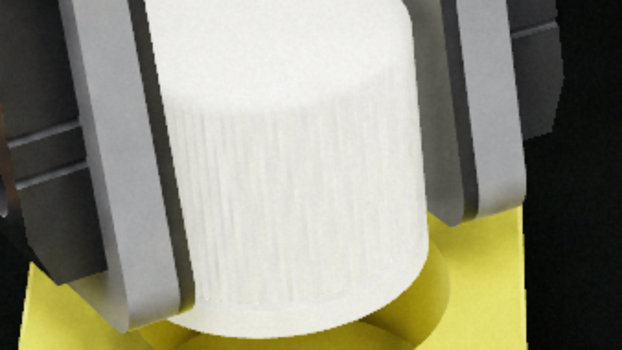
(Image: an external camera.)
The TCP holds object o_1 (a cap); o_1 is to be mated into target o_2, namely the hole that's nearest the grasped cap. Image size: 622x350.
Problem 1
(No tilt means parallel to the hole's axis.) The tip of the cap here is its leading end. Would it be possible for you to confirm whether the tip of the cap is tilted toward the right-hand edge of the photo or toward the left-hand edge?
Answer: It is tilted toward the right-hand edge.

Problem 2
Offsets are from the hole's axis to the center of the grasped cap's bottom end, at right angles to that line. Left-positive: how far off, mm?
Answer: 1.0 mm

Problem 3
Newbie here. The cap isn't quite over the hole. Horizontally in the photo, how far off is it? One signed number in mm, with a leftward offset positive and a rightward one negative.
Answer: +1.0 mm

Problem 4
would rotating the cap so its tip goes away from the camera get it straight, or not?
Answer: yes

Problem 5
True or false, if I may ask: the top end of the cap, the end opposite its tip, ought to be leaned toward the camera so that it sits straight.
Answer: True

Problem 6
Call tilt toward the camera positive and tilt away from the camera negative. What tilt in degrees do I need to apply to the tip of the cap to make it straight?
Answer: -5°

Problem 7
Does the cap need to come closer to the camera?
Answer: Yes.

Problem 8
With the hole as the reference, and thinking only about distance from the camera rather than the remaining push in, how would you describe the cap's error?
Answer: Further from the camera than the target
